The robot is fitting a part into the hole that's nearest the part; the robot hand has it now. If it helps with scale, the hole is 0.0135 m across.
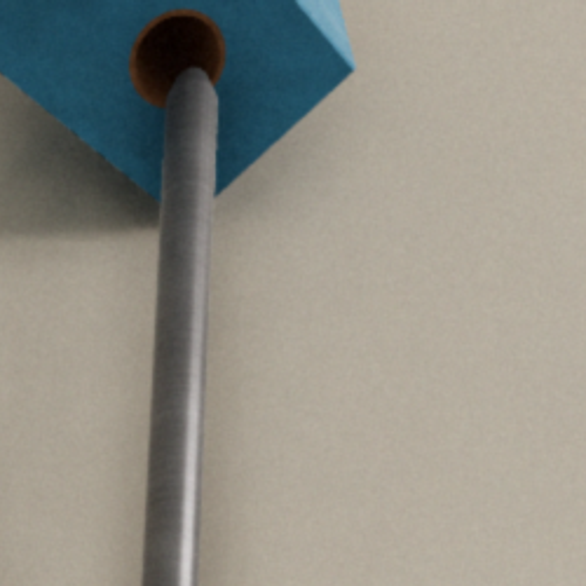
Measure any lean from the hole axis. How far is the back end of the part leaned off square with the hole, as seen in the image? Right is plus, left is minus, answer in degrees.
-10°
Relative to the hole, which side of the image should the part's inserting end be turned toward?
Left
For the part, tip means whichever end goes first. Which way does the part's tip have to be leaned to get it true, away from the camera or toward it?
Away
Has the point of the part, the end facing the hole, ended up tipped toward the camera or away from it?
Toward the camera
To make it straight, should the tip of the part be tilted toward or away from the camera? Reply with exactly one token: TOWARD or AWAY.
AWAY
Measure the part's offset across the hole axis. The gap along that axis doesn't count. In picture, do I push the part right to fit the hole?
No
